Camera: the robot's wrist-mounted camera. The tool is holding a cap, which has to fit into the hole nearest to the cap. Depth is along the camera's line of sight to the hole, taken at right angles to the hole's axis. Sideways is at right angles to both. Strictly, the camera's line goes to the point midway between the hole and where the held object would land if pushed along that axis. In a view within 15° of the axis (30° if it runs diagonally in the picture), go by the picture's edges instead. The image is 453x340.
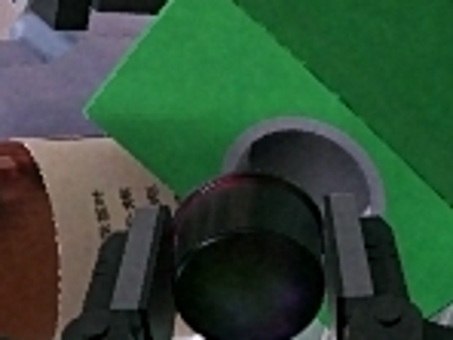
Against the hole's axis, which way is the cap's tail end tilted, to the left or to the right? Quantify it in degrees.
17.1 deg right
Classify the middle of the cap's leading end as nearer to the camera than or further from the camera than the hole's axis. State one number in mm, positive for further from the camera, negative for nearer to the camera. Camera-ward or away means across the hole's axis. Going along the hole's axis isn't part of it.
-5.1
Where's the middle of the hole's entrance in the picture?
(300, 193)
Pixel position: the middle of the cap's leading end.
(247, 235)
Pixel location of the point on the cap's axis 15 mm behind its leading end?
(248, 278)
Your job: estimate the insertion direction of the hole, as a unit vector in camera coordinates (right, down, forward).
[0.32, -0.56, 0.77]
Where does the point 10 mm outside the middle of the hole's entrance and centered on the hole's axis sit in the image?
(290, 214)
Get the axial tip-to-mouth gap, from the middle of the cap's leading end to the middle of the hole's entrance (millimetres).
31.7
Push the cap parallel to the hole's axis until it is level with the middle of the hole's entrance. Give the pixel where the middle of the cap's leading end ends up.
(287, 166)
